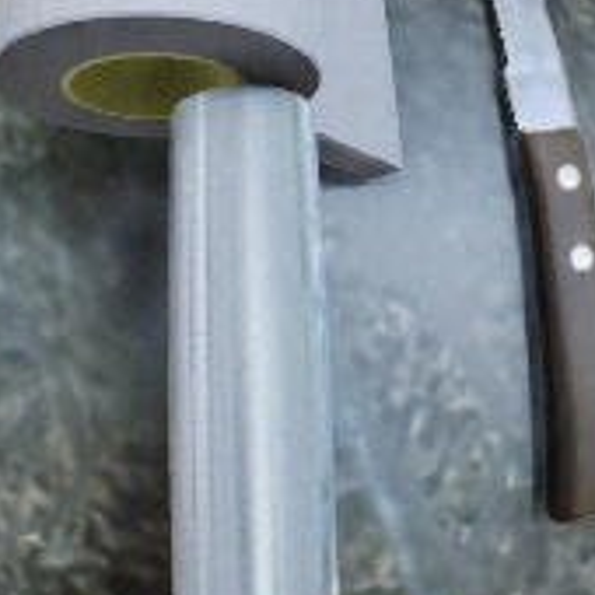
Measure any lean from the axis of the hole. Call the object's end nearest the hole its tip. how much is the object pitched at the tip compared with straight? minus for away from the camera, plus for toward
-5°
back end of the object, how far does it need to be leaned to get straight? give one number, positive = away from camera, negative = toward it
+5°
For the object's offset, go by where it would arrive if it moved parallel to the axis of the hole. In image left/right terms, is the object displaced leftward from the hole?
No
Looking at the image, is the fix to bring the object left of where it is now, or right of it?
The fix is to bring it left.
